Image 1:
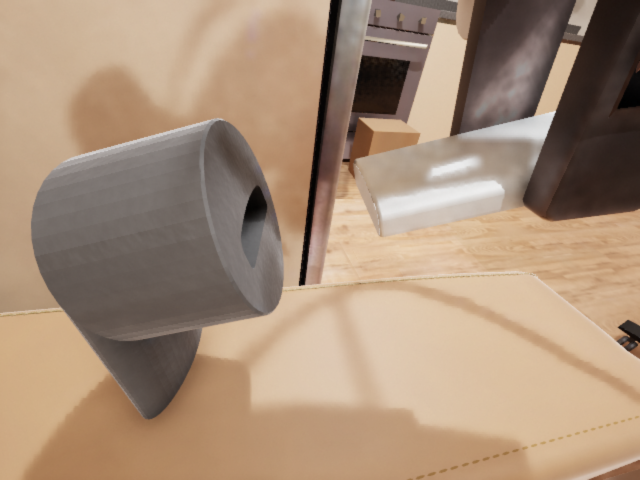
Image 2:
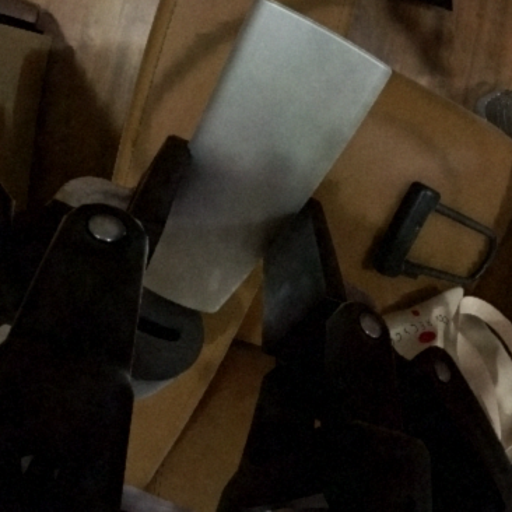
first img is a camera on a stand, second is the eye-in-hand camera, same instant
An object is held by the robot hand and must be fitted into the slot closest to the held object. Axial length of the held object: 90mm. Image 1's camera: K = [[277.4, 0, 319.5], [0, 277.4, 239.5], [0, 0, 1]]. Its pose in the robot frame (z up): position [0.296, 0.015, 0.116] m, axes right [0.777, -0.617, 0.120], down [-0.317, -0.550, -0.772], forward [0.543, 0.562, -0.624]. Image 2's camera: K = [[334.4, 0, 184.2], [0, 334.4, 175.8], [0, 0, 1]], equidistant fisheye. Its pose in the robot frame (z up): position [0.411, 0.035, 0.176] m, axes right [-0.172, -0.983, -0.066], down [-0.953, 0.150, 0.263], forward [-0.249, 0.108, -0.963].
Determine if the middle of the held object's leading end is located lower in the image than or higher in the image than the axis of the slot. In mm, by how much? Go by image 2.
2.4 mm lower
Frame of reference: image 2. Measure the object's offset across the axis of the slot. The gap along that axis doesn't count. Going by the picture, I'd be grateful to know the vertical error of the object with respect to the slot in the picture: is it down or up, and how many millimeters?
Down, 2.4 mm
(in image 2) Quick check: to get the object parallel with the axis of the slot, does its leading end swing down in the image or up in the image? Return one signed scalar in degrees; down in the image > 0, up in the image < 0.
-1
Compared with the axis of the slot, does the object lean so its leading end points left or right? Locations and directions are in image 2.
Right
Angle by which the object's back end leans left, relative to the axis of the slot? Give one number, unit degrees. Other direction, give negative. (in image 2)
2
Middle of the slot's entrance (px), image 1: [255, 218]
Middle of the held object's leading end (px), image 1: [363, 190]
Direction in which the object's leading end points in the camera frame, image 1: [-0.97, 0.22, 0.06]
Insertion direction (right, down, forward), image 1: [-0.97, 0.21, 0.10]
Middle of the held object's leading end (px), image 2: [175, 290]
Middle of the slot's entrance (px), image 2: [145, 320]
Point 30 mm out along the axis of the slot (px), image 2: [171, 285]
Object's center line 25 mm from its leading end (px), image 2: [204, 245]
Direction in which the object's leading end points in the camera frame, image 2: [-0.35, 0.75, 0.56]
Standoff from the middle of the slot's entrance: 30.7 mm
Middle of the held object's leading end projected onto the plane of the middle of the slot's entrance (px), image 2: [148, 326]
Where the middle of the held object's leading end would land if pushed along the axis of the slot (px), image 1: [251, 216]
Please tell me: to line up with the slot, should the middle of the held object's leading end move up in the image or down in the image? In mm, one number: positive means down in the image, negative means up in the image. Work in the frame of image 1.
0.9
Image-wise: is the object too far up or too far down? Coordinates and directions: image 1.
Too far up
